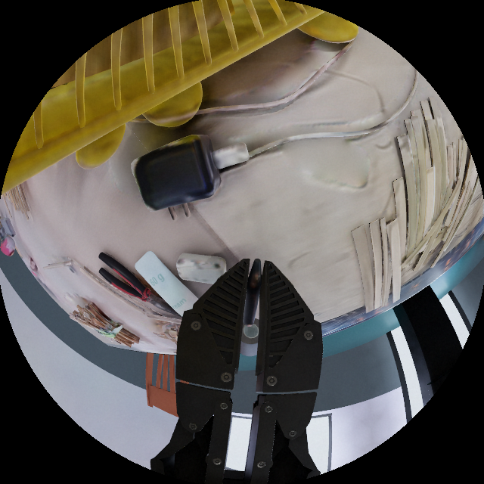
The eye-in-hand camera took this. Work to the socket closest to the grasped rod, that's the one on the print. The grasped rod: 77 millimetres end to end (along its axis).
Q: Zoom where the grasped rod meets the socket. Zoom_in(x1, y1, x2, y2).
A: zoom_in(210, 270, 310, 370)
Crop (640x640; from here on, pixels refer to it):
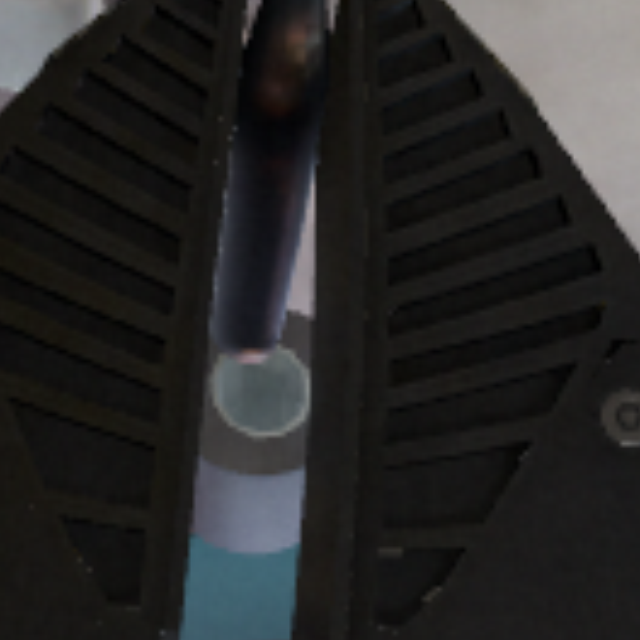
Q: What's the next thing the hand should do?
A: Tilt the grasped rod's rear end 3° to the left, pivoting on its leading end. Move the grasped rod 0.3 cm to the right. Then slide it straight in.
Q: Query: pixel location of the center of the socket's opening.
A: [261, 387]
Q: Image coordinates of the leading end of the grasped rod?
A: [243, 333]
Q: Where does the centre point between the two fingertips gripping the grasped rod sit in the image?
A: [288, 32]
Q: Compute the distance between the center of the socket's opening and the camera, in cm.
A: 18.3 cm
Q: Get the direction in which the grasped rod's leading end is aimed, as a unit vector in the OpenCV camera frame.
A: [-0.05, 0.82, 0.56]
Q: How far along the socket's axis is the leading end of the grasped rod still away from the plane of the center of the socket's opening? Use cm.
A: 2.2 cm
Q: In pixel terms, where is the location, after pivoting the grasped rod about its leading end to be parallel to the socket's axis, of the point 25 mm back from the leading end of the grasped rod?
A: [247, 242]
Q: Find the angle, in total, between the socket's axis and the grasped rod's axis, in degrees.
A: 3°
